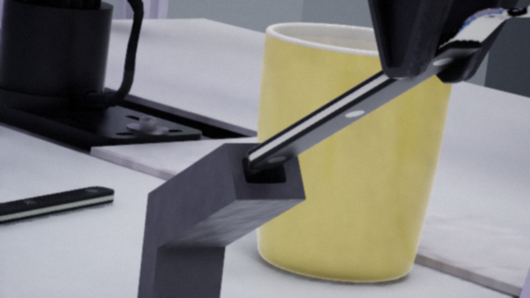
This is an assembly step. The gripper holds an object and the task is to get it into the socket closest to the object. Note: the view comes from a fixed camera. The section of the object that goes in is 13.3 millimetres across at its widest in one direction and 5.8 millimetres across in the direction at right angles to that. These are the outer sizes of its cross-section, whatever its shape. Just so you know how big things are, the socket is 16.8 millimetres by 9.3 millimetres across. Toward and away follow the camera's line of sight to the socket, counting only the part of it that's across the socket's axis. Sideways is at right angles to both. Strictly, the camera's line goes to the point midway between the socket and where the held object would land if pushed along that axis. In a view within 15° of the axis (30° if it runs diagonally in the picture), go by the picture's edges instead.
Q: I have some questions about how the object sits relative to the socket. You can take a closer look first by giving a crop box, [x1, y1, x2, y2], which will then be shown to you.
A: [210, 100, 340, 230]
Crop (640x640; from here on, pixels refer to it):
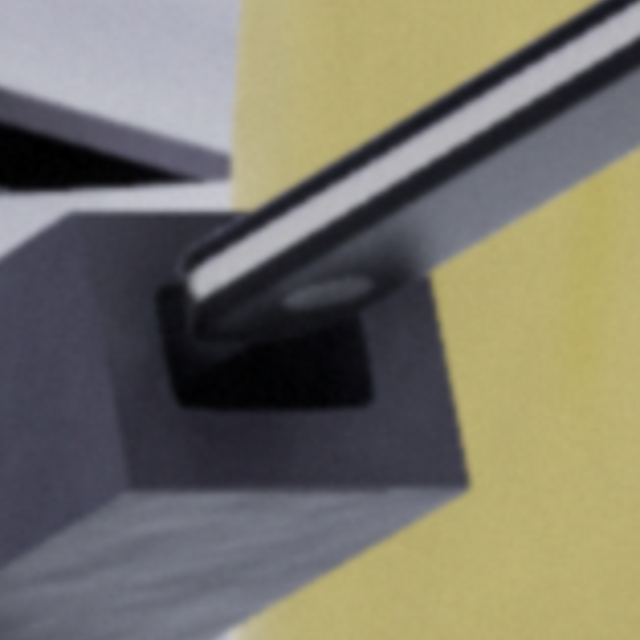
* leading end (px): (225, 310)
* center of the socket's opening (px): (265, 346)
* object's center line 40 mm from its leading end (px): (543, 120)
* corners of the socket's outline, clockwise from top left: (151, 282), (354, 283), (378, 409), (174, 411)
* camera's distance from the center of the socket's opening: 71.6 cm
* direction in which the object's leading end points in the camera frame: [-0.53, 0.32, 0.79]
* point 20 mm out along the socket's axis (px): (417, 251)
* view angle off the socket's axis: 38 degrees
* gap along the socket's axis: 0 mm
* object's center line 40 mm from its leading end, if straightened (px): (536, 114)
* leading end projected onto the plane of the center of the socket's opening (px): (222, 312)
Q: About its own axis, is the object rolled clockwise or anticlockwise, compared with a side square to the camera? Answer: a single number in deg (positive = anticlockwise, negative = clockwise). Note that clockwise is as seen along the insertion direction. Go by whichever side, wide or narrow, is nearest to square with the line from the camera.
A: -23
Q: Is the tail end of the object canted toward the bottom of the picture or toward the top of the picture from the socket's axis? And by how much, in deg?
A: down, 1 degree
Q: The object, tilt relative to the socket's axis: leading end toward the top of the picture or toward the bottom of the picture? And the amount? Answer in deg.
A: up, 1 degree
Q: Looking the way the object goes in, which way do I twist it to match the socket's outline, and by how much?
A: Clockwise, 2°
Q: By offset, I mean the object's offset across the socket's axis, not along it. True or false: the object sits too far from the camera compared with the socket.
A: False
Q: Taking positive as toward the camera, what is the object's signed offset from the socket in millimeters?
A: +2 mm
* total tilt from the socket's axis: 1 degree
